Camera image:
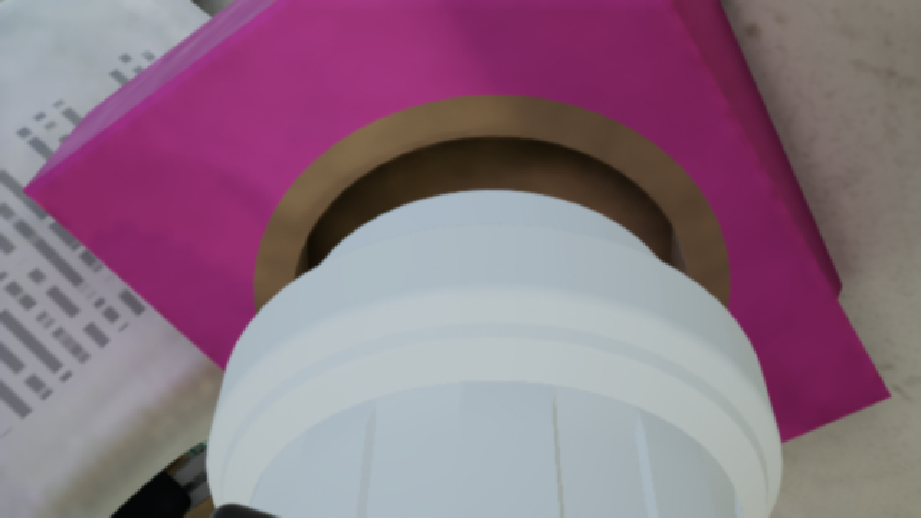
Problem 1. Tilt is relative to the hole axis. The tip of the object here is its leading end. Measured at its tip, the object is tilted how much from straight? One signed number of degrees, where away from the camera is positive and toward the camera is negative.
-5°

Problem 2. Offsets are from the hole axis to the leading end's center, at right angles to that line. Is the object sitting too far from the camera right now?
Yes
